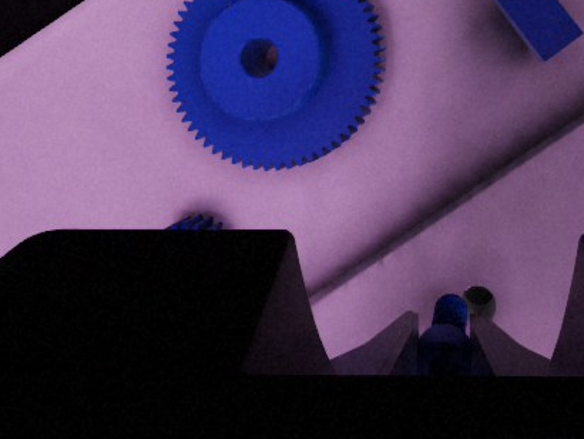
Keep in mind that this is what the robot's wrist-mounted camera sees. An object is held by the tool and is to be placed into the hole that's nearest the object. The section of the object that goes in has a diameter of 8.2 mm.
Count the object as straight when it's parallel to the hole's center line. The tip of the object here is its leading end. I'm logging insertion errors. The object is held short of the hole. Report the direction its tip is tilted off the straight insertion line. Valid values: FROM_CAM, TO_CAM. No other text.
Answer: TO_CAM
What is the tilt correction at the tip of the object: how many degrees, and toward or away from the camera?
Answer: 5.6° away from the camera
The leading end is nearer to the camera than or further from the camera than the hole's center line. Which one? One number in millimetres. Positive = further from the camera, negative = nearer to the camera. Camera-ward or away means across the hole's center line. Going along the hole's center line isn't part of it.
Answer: 0
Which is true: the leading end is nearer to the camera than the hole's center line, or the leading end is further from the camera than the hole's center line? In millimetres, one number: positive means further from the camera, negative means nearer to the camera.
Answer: 0
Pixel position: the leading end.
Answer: [451, 309]
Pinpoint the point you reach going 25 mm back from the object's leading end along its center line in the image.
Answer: [442, 365]
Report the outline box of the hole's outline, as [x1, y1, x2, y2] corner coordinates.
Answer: [460, 286, 495, 323]
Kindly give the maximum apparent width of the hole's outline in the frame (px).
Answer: 37 px
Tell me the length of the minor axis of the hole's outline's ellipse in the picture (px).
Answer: 35 px
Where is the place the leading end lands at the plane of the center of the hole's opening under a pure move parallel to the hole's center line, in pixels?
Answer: [453, 300]
